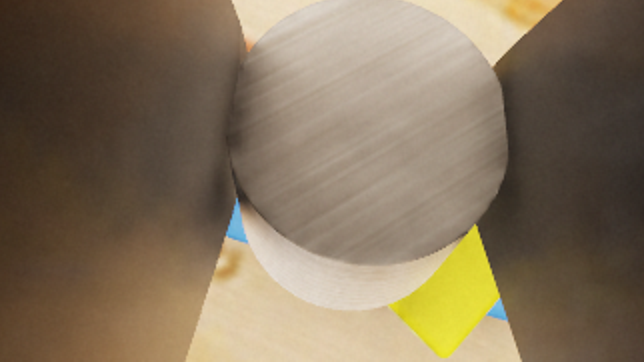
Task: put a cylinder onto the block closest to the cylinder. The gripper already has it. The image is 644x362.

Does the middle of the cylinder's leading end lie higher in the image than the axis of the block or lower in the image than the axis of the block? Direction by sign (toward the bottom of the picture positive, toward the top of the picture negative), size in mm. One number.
0.1
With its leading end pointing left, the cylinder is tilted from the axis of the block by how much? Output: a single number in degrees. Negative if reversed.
2
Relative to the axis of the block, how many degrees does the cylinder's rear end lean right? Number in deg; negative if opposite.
2
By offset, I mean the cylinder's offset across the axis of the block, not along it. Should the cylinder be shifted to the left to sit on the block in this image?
No
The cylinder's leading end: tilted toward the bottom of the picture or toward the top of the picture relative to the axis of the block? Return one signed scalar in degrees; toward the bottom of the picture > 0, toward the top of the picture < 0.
12
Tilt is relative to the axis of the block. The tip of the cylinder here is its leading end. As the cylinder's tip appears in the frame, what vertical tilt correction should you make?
Tip tilted up
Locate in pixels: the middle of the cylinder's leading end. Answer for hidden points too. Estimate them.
(350, 194)
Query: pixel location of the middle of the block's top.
(434, 197)
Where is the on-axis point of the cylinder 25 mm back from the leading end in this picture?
(366, 129)
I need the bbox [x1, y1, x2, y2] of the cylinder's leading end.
[240, 93, 458, 311]
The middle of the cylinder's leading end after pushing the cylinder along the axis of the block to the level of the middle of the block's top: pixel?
(349, 197)
